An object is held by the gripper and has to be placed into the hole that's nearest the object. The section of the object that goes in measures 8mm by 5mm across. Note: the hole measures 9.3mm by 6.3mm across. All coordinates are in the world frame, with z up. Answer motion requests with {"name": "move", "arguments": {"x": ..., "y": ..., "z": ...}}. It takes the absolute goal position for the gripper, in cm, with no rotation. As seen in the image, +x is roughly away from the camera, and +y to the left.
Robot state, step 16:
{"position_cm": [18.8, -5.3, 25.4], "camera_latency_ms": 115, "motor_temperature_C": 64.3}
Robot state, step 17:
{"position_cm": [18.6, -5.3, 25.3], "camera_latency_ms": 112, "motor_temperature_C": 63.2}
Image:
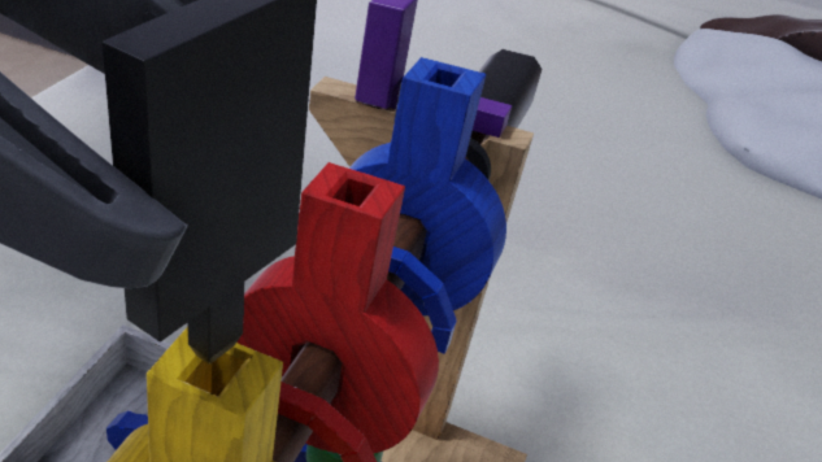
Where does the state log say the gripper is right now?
[18.6, -5.3, 25.3]

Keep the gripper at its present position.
{"name": "move", "arguments": {"x": 18.6, "y": -5.3, "z": 25.3}}

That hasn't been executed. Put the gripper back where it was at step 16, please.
{"name": "move", "arguments": {"x": 18.8, "y": -5.3, "z": 25.4}}

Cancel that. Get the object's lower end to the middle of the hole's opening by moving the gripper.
{"name": "move", "arguments": {"x": 18.6, "y": -5.3, "z": 25.0}}
